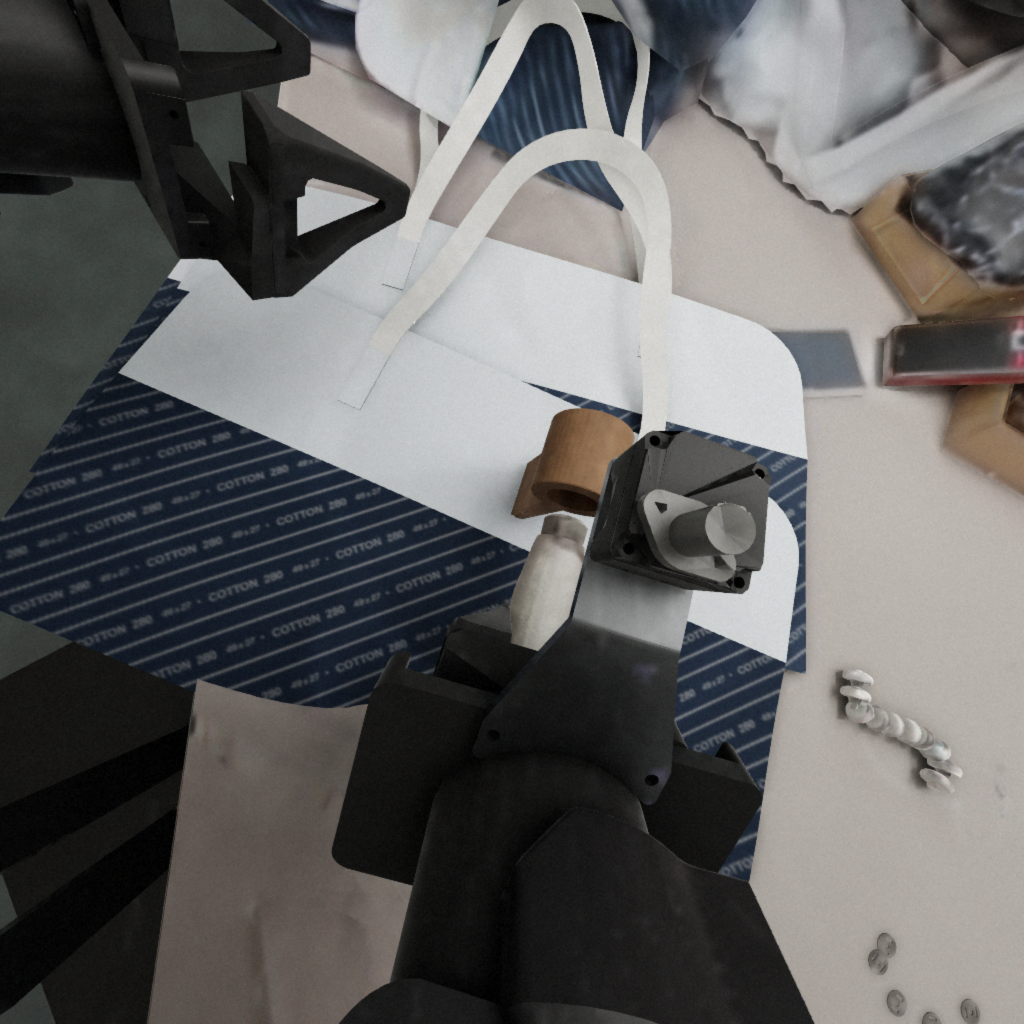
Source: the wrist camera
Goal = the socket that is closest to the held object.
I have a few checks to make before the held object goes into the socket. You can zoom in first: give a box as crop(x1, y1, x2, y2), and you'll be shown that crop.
crop(440, 440, 670, 670)
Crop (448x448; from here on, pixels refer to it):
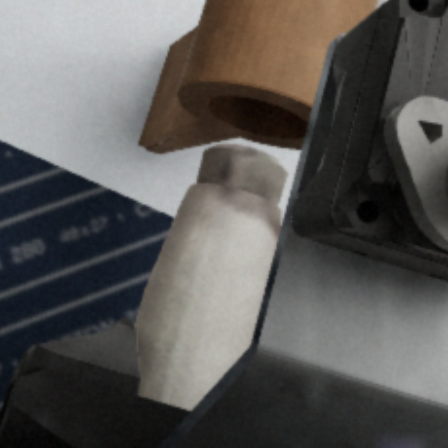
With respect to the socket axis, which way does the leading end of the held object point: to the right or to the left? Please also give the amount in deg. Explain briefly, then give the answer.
Leading end at (247, 156)
50 mm back along its center line: (194, 347)
If it were straight, that would be at (192, 346)
The difference has a component of 2.3 px to the right
At about 4.15 px/mm, that's 2.3 / 4.15 = 0.6 mm
Its tail end leans asin(0.6 / 50) = 1° that way, so its leading end points to the left
Answer: left, 1°
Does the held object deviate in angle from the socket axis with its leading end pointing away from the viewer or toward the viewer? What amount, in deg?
away, 1°
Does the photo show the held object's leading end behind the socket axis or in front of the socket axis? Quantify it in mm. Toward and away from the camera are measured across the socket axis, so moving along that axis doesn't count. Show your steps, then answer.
Leading end at (247, 156), socket at (257, 118)
Gap along the axis ≈ 10.2 mm
Pushed straight in, it lands at (257, 121)
Its miss has a component of 2.7 px away from the viewer
Scale that way ≈ 1.19 px/mm
Offset = 2.7 / 1.19 = 2.3 mm
Answer: behind, 2.3 mm
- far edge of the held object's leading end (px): (243, 167)
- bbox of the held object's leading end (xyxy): [207, 140, 287, 172]
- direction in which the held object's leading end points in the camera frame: [0.29, -0.92, 0.27]
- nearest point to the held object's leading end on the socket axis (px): (247, 154)
